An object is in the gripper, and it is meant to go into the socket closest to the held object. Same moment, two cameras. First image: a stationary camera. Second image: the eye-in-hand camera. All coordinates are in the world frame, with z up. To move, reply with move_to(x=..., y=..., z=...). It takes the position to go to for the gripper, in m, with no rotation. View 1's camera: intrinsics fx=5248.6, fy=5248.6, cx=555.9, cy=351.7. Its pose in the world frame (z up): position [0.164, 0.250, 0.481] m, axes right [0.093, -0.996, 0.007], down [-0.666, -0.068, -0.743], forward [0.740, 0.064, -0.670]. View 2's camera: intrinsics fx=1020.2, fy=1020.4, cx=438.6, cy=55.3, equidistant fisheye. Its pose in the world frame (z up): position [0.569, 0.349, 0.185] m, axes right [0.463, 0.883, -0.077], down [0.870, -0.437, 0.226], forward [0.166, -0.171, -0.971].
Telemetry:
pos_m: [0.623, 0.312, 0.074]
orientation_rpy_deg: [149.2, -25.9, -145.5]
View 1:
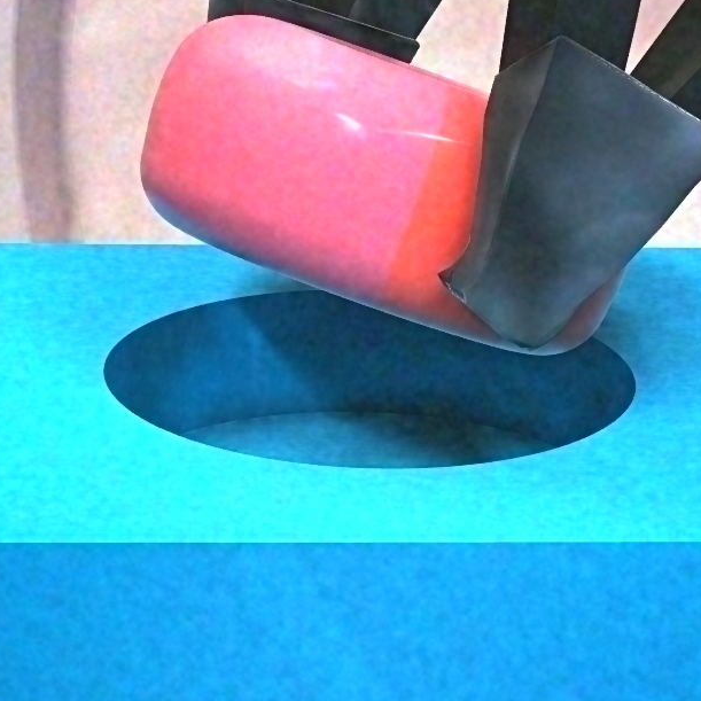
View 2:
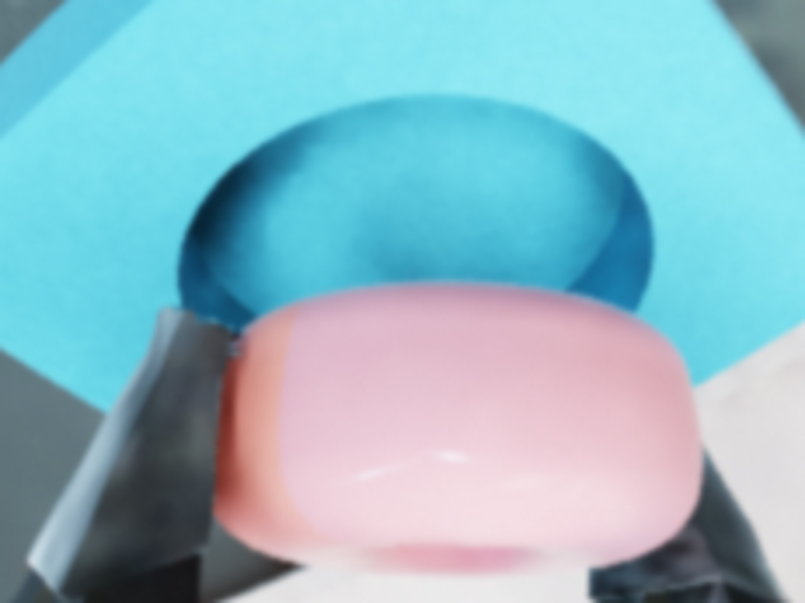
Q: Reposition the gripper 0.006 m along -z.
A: move_to(x=0.623, y=0.312, z=0.068)
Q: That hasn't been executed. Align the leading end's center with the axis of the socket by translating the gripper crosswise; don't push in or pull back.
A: move_to(x=0.621, y=0.310, z=0.075)
